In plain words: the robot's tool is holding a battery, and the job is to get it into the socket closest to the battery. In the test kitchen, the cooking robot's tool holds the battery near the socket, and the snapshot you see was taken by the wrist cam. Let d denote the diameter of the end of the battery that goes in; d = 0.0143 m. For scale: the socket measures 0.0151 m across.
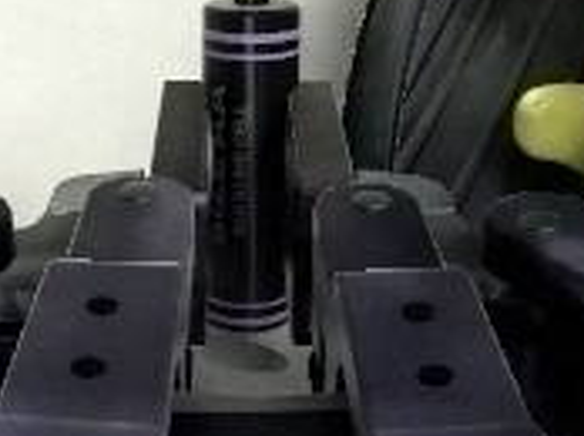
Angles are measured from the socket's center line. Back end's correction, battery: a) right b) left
a

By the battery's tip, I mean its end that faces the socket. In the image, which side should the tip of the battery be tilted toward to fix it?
Left

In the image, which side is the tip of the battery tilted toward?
Right

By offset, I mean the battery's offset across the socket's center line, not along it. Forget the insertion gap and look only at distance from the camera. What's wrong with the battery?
Too far from the camera.

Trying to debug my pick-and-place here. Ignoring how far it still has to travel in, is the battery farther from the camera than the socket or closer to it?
Farther

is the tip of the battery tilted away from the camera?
yes

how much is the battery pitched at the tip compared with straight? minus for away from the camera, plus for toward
-11°
